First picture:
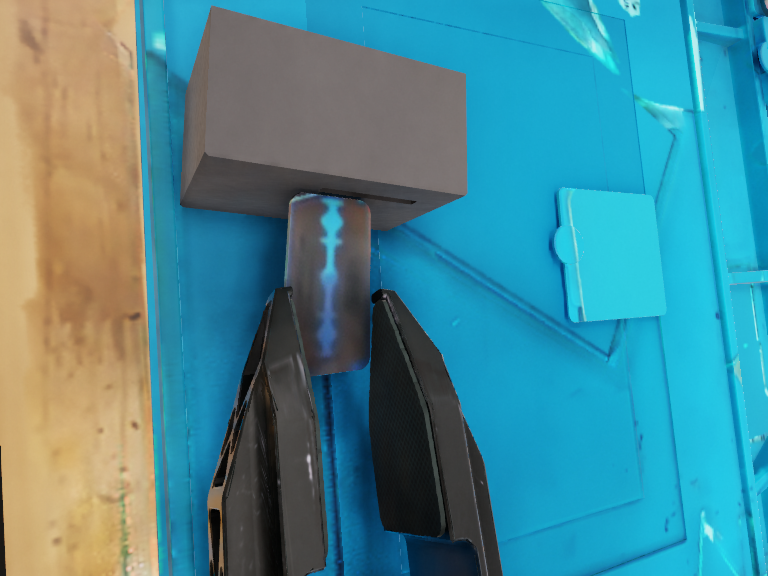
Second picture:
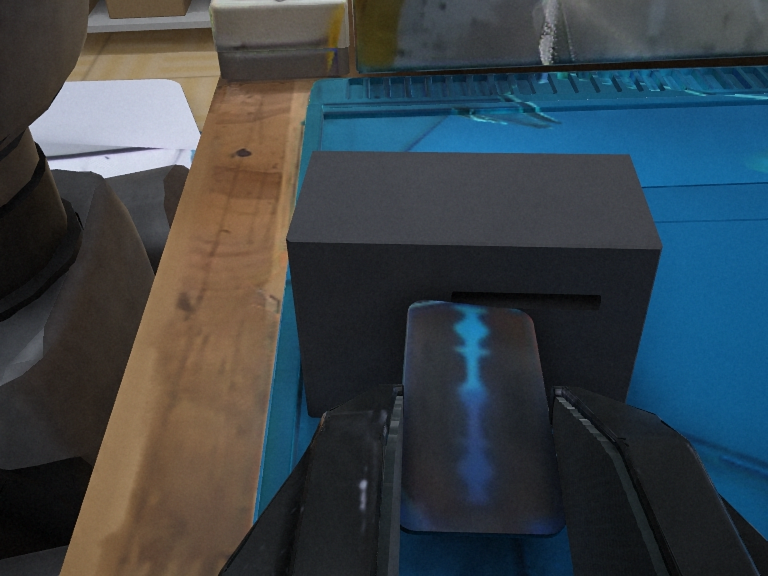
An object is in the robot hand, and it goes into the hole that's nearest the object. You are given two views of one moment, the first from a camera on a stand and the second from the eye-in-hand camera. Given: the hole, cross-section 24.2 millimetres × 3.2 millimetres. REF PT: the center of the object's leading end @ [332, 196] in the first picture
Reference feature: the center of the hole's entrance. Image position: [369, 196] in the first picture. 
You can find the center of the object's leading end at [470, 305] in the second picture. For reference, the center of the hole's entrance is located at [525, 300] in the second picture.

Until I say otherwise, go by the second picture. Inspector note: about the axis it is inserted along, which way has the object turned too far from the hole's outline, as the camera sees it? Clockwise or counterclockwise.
clockwise

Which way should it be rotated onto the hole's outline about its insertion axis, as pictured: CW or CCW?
CCW

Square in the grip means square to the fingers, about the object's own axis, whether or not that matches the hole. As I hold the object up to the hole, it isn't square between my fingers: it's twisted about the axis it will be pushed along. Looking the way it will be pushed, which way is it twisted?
Clockwise

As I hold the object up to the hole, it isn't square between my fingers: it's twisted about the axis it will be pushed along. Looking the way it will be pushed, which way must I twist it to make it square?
Counterclockwise

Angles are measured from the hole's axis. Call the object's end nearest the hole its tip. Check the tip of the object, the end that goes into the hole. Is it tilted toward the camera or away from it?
Toward the camera
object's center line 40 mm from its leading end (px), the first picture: [324, 372]
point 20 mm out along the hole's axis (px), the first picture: [368, 281]
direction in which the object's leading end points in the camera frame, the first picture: [0.04, -1.00, 0.01]
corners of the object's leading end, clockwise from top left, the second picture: [412, 296], [529, 309], [528, 313], [411, 300]
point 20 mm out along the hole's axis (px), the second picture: [534, 388]
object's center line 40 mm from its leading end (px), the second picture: [477, 531]
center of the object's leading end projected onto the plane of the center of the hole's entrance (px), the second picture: [470, 301]
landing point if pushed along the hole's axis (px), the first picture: [332, 191]

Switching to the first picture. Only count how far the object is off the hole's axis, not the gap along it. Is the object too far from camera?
No
